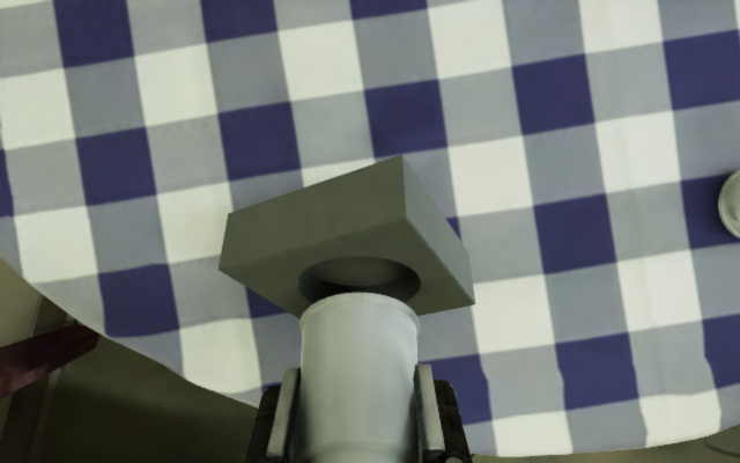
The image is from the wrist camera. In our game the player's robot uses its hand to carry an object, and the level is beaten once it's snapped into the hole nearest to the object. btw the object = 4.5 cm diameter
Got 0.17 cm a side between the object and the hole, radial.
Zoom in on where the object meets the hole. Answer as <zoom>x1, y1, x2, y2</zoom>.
<zoom>220, 123, 560, 463</zoom>
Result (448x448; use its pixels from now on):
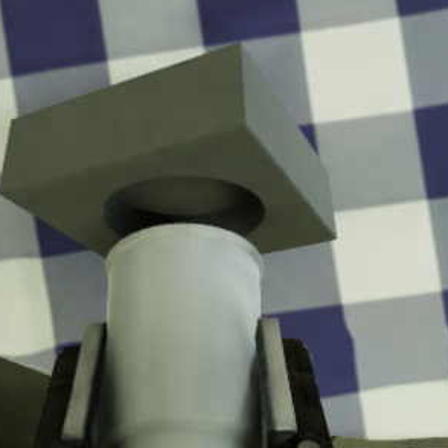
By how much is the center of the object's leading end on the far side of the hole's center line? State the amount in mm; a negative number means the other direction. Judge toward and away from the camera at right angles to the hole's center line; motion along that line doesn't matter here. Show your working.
Leading end at (184, 267), hole at (183, 215)
Gap along the axis ≈ 15.1 mm
Pushed straight in, it lands at (184, 220)
Its miss has a component of 4.5 px away from the camera
Scale that way ≈ 1.47 px/mm
Offset = 4.5 / 1.47 = 3.1 mm
Final answer: 3.1
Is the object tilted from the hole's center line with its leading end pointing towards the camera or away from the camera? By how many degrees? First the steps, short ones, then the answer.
If it were straight, the object would be seen about 69° from end-on
It's seen about 59° from end-on
Its tail end leans 69 - 59 = 10° towards the camera, so its leading end points away from the camera
Final answer: 10° away
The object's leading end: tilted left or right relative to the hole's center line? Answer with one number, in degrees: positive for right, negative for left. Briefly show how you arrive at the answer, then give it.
Leading end at (184, 267)
30 mm back along its center line: (183, 370)
If it were straight, that would be at (184, 376)
The difference has a component of 0.4 px left
At about 3.86 px/mm, that's 0.4 / 3.86 = 0.1 mm
Its tail end leans asin(0.1 / 30) = 0° that way
Final answer: 0
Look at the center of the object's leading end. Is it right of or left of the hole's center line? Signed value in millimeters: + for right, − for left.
0.2
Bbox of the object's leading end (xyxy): [105, 222, 262, 305]
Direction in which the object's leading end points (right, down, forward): [-0.01, -0.74, 0.67]
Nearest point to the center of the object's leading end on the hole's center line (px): (183, 263)
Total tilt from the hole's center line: 10°
